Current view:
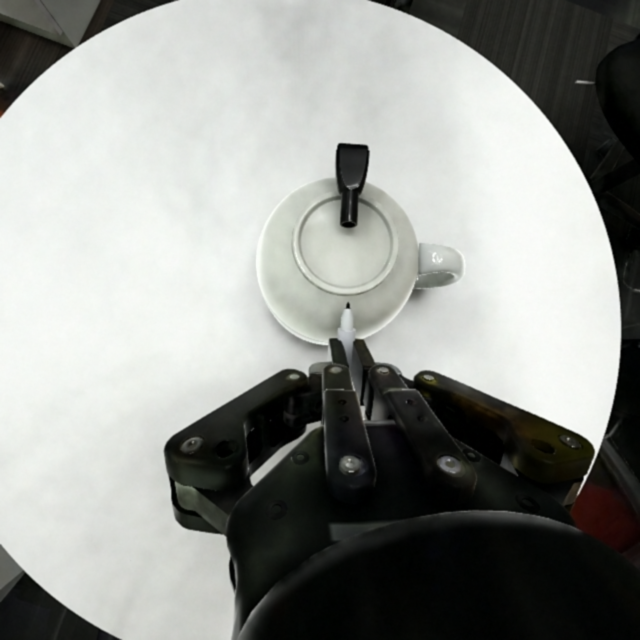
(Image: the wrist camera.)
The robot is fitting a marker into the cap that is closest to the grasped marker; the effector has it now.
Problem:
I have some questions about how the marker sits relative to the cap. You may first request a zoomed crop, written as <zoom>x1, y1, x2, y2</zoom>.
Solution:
<zoom>260, 200, 460, 400</zoom>
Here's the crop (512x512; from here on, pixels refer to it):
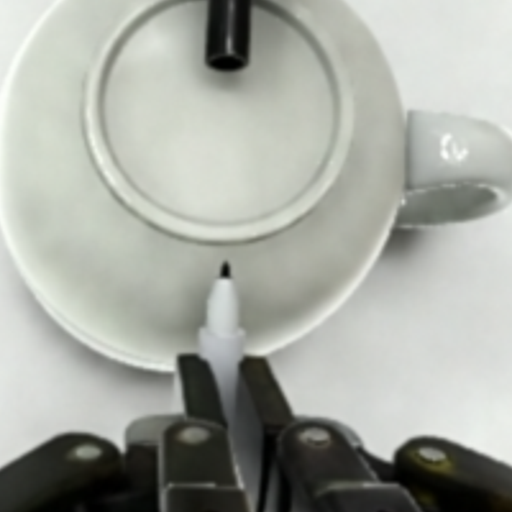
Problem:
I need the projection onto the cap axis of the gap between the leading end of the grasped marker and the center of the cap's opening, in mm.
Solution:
44.2
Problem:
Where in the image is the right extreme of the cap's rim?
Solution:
(243, 63)
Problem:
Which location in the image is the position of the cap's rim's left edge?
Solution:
(209, 62)
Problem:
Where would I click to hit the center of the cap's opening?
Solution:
(226, 63)
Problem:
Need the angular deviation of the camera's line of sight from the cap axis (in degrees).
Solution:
66
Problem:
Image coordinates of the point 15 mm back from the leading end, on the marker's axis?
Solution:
(222, 326)
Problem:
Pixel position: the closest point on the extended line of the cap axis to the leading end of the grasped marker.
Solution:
(216, 259)
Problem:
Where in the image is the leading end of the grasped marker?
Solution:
(226, 259)
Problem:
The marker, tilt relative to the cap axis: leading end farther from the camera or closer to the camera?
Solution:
Closer
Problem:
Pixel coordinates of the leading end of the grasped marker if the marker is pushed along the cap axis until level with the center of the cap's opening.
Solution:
(235, 63)
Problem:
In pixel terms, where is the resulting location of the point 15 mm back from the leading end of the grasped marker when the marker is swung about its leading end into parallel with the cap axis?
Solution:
(222, 328)
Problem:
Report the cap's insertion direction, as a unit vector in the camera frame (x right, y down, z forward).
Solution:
[0.06, -0.99, 0.09]
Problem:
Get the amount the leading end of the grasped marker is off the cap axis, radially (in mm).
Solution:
2.0
